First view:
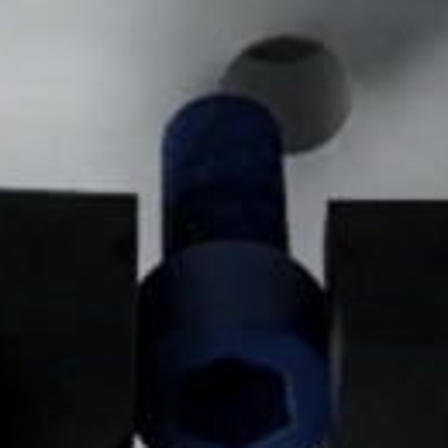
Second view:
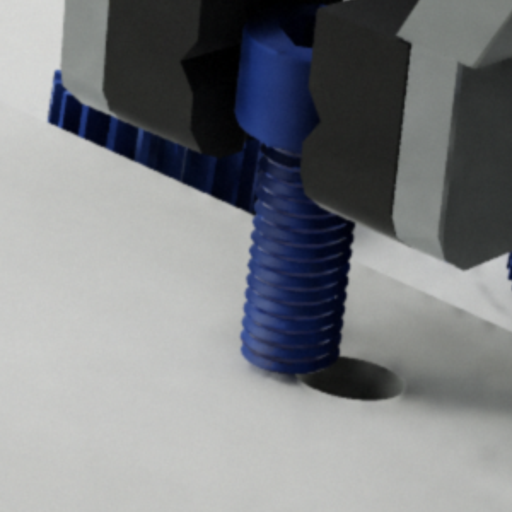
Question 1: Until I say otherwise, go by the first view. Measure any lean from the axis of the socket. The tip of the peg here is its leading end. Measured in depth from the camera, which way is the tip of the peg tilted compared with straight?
Toward the camera
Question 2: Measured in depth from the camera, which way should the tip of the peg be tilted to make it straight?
Away from the camera
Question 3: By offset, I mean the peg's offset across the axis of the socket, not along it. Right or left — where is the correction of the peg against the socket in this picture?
Right
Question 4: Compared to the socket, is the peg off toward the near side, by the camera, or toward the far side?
Toward the far side, 2.5 mm.
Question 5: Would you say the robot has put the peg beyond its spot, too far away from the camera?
Yes
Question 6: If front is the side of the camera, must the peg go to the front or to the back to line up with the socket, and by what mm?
To the front, 2.5 mm.
